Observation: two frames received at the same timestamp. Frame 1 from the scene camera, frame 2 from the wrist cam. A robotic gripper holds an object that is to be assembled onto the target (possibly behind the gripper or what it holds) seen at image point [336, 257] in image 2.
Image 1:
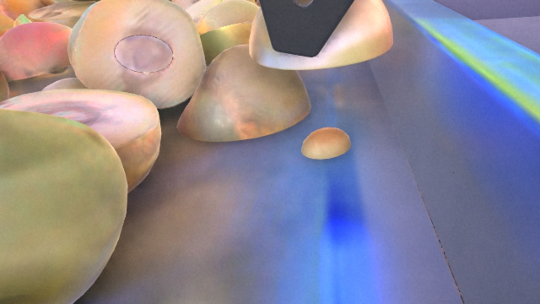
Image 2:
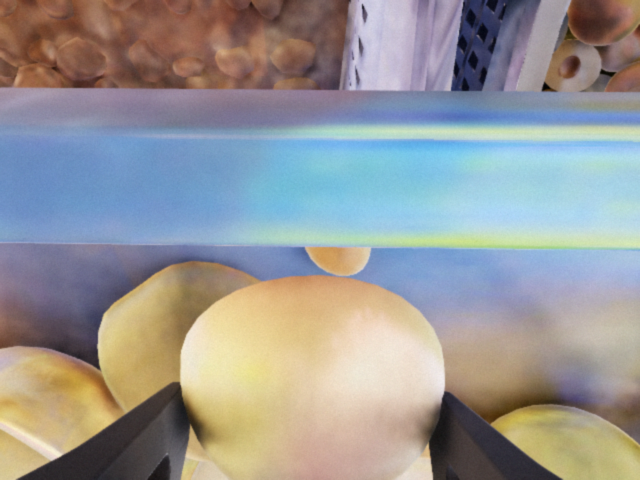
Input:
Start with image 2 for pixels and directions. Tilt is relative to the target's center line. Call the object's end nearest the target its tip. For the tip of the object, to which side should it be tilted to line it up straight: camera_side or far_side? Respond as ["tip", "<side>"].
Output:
["tip", "far_side"]

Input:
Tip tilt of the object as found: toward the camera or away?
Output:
As found, the tip is tilted 1.5° toward the camera.

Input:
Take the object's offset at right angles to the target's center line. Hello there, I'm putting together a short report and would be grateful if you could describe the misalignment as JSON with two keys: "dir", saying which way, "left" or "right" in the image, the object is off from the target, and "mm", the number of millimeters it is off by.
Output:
{"dir": "left", "mm": 5.3}

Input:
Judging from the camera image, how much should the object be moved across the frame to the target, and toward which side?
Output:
5.3 mm toward the right

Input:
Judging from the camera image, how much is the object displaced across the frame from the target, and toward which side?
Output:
5.3 mm toward the left

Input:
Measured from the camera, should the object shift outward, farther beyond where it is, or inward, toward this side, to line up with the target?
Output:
Inward

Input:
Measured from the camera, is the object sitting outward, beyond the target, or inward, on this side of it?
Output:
Outward
